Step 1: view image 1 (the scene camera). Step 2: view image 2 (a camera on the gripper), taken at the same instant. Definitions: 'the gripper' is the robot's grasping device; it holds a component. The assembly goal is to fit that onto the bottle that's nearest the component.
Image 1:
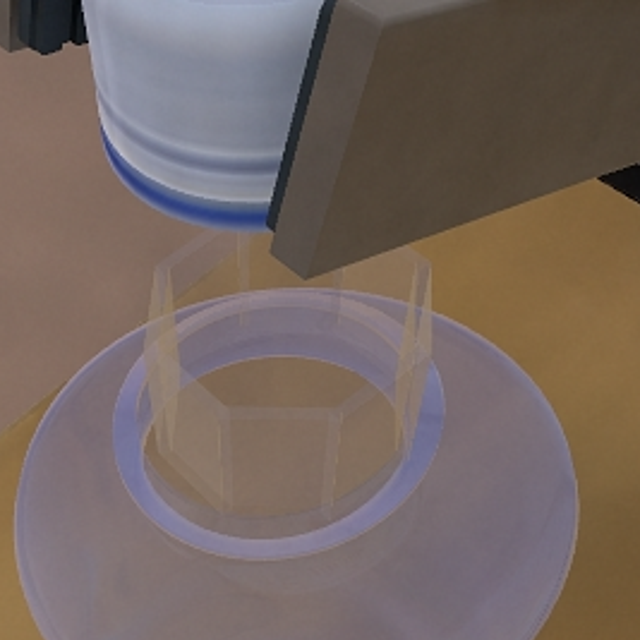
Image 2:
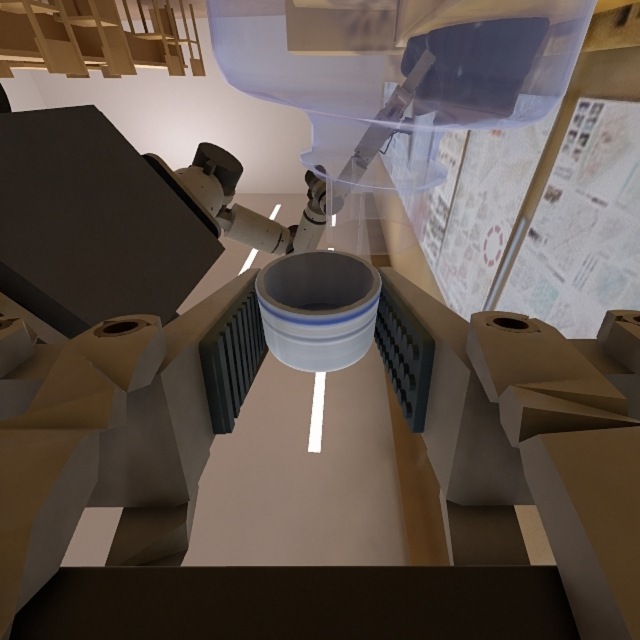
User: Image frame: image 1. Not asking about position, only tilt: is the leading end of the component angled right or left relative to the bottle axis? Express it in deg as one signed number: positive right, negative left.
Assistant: 1
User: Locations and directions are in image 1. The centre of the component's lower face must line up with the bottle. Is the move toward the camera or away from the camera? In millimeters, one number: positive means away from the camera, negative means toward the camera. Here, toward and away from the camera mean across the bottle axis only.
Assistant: -19.7
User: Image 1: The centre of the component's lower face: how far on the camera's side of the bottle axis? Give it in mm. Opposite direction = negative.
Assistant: -19.7
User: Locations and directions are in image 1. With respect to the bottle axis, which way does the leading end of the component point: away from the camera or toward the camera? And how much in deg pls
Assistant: Away, 1 degree
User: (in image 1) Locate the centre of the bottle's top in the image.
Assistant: (287, 307)
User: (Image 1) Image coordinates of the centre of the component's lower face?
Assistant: (272, 106)
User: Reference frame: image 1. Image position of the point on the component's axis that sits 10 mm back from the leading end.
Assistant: (271, 14)
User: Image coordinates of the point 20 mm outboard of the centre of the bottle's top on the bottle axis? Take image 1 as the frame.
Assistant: (292, 136)
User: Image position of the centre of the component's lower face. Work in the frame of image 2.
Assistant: (318, 277)
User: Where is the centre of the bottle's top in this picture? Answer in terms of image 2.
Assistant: (373, 234)
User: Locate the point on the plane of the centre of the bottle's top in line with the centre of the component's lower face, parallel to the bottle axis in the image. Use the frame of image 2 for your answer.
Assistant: (317, 253)
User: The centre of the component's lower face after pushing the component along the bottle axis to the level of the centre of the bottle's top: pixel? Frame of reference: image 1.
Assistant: (271, 162)
